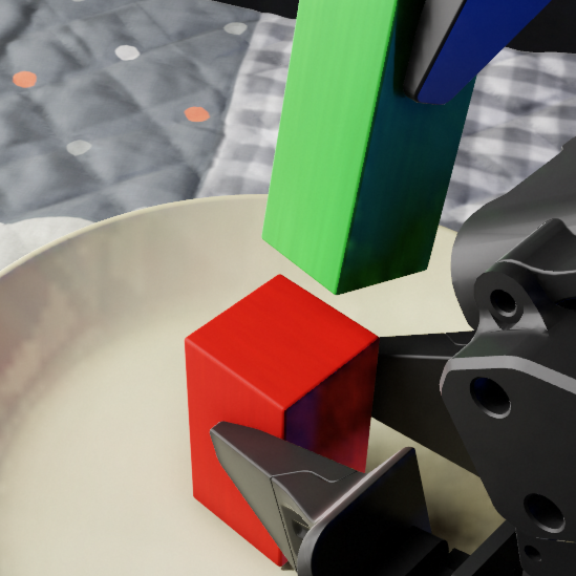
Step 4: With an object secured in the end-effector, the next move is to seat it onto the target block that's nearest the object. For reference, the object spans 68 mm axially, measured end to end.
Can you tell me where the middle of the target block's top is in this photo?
(282, 336)

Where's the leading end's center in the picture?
(343, 255)

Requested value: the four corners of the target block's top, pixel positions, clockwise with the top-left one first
(181, 336), (279, 269), (382, 336), (284, 411)

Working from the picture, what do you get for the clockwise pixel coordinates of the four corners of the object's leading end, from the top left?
(259, 238), (350, 217), (428, 271), (335, 297)

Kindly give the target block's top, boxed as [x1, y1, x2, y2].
[181, 269, 382, 411]

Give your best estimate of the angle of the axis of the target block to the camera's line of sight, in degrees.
45

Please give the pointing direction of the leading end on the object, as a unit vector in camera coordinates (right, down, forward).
[-0.13, 0.83, 0.54]

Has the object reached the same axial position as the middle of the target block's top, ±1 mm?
no

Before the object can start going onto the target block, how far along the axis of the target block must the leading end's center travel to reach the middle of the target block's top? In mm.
10.7 mm

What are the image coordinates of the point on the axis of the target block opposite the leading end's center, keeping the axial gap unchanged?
(283, 301)

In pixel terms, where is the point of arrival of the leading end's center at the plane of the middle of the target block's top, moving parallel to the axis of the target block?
(340, 289)

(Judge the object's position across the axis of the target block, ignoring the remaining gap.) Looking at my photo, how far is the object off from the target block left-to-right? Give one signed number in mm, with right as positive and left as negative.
+12.7 mm

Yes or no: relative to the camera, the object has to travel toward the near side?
Yes

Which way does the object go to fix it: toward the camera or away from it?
Toward the camera, 17.1 mm.

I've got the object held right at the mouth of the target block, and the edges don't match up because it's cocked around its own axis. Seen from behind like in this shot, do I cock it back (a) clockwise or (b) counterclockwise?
b

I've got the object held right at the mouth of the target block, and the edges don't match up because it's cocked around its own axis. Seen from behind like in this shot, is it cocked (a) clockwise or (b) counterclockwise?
a

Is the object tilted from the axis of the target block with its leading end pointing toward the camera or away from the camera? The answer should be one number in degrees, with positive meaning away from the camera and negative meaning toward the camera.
-12

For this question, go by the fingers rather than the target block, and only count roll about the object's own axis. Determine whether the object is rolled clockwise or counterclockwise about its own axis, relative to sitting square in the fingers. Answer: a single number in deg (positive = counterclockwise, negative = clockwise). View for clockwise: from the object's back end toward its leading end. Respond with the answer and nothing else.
-1

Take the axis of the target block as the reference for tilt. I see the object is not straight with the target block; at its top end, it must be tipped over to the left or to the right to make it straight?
It must be tipped to the left.

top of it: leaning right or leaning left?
right
